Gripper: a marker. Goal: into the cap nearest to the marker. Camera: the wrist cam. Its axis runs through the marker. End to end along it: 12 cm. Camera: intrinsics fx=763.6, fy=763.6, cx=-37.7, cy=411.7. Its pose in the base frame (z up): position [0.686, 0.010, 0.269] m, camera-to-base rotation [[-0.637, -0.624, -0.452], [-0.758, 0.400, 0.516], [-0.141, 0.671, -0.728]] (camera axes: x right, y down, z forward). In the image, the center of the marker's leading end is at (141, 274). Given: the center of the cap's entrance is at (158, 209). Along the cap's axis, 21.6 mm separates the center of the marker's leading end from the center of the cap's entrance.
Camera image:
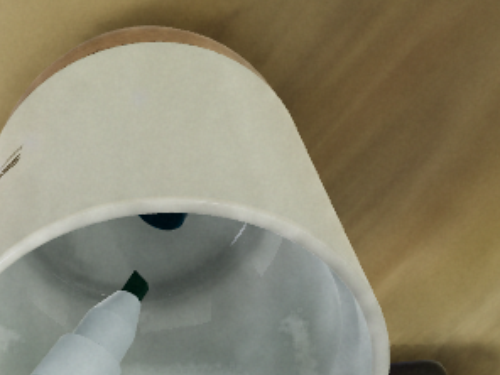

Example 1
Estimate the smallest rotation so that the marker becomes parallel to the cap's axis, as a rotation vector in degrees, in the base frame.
[2, 0, 0]
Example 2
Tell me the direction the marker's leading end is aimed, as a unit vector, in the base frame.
[0.00, -0.59, -0.81]
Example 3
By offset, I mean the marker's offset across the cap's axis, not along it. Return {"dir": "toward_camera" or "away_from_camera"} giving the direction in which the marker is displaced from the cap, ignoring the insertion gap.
{"dir": "toward_camera"}
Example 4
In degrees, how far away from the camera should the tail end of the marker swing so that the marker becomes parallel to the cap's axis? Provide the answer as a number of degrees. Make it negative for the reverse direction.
-2
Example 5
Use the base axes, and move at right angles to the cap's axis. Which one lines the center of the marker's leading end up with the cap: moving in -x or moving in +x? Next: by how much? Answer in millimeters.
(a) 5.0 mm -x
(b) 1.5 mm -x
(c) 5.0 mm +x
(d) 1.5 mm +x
d
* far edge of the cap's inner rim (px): (149, 224)
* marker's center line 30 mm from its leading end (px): (73, 373)
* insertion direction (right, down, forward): [0.54, -0.78, 0.31]
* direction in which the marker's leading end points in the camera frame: [0.56, -0.78, 0.28]
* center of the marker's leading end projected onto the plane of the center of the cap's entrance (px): (183, 209)
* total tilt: 2°
